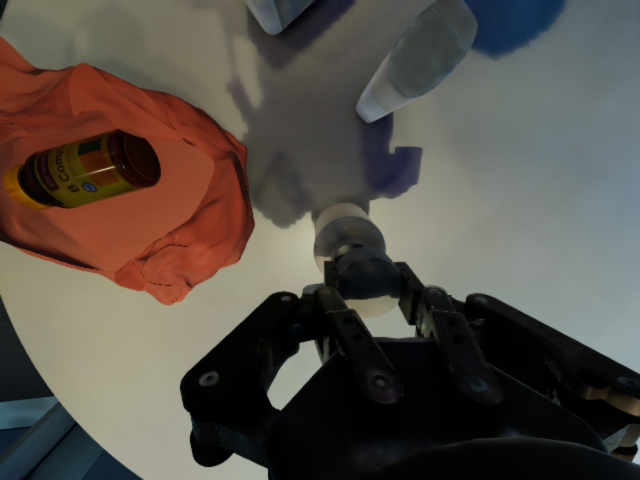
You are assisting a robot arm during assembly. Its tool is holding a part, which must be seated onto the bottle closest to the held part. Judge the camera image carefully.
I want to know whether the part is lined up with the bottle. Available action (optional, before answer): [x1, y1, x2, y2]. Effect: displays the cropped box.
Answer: [300, 220, 410, 330]
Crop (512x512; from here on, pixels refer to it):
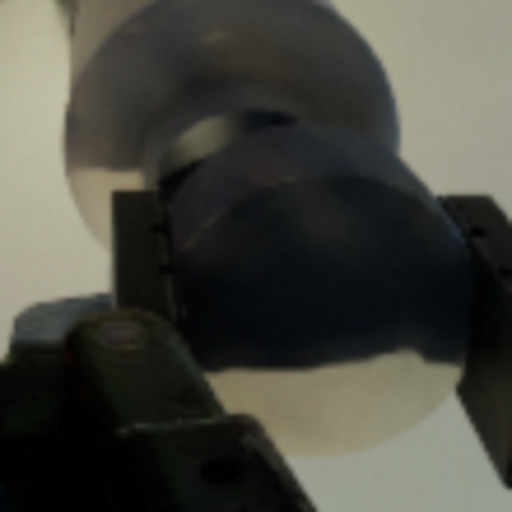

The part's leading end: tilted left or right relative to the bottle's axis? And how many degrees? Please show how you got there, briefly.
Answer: Leading end at [297, 253]
10 mm back along its center line: [309, 288]
If it were straight, that would be at [310, 287]
The difference has a component of 0.7 px left
At about 7.8 px/mm, that's 0.7 / 7.8 = 0.1 mm
Its tail end leans asin(0.1 / 10) = 1° that way, so its leading end points right
Final answer: 1 degree right

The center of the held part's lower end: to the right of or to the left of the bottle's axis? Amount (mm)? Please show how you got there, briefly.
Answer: Leading end at [297, 253], bottle at [249, 207]
Gap along the axis ≈ 16.2 mm
Pushed straight on, it lands at [280, 207]
Its miss has a component of 29.5 px right
Scale that way ≈ 6.75 px/mm
Offset = 29.5 / 6.75 = 4.4 mm
Final answer: 4.4 mm right
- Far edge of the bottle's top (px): [280, 297]
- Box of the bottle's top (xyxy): [145, 109, 355, 301]
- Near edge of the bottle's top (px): [217, 113]
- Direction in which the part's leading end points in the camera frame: [0.00, -0.33, 0.95]
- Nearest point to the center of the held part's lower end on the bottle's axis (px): [264, 254]
